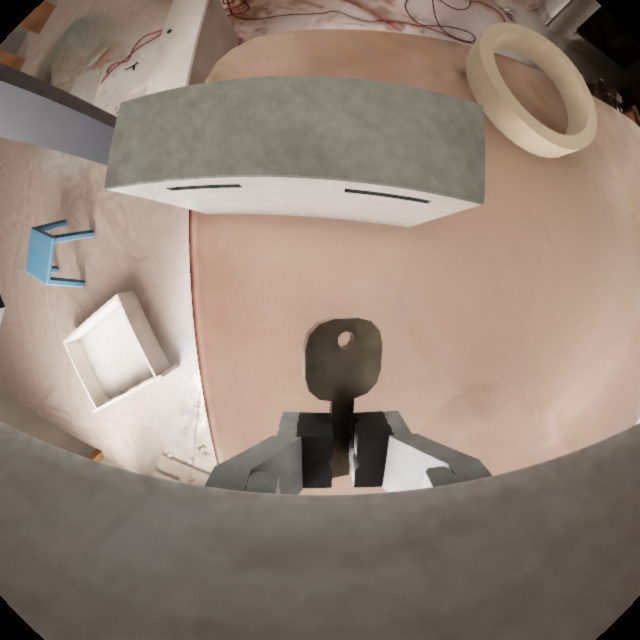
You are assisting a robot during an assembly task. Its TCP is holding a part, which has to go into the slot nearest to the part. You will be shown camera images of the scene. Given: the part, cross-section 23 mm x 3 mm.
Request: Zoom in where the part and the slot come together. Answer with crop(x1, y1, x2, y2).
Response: crop(140, 140, 530, 530)
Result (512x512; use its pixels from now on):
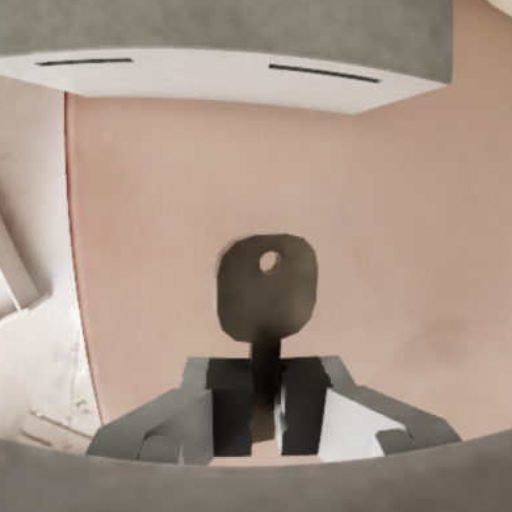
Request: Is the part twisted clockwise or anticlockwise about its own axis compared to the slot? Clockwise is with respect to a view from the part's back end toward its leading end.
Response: clockwise
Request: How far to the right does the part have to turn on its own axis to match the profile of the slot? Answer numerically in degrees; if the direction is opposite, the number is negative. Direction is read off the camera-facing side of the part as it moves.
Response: -20
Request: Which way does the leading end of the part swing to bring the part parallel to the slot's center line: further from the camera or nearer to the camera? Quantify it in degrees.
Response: nearer, 2 degrees
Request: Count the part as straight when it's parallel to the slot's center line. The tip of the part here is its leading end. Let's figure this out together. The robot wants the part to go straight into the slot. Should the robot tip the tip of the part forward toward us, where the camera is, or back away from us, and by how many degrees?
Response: Forward toward us, 2 degrees.
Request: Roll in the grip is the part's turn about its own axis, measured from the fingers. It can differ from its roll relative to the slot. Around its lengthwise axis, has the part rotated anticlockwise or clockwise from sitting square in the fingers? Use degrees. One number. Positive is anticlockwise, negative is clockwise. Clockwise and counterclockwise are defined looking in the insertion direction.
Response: -17
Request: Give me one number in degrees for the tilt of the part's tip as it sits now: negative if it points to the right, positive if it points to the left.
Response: +5°
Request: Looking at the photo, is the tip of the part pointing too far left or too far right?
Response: It's pointing too far left.
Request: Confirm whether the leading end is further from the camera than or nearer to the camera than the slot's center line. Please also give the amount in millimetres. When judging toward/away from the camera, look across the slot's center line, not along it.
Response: nearer, 2.7 mm
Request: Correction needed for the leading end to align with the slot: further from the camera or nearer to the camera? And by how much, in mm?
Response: further, 2.7 mm
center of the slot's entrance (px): (326, 73)
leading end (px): (268, 233)
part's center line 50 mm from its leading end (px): (261, 428)
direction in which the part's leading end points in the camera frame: [0.01, -0.98, -0.18]
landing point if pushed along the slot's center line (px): (284, 66)
